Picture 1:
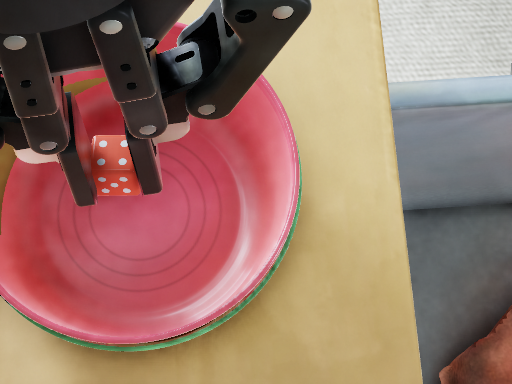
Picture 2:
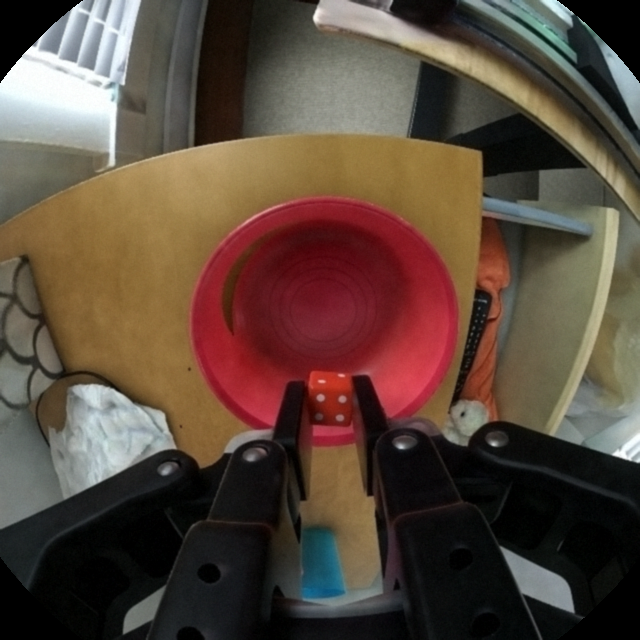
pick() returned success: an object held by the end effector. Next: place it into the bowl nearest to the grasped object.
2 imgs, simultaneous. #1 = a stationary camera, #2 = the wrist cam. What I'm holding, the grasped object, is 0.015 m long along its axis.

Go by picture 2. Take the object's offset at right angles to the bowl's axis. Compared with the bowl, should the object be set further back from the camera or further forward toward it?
Further forward

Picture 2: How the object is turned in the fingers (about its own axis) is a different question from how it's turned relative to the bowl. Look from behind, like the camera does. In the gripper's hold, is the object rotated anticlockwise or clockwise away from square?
It's rotated clockwise by 10 degrees.

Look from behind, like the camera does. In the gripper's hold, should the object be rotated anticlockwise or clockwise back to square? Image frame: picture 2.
It should be rotated anticlockwise by 10 degrees.

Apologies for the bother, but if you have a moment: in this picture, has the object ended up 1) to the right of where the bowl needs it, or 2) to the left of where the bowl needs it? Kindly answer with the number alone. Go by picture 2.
2

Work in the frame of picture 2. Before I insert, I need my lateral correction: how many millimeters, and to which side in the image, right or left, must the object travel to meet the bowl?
1.3 mm, right

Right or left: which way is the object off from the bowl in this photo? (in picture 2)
It's off to the left.

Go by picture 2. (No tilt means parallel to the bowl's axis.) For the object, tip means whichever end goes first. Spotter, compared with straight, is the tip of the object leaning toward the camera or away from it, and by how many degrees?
Away from the camera, 13°

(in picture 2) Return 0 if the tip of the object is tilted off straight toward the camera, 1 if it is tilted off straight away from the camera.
1

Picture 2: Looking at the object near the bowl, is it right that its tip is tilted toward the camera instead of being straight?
No
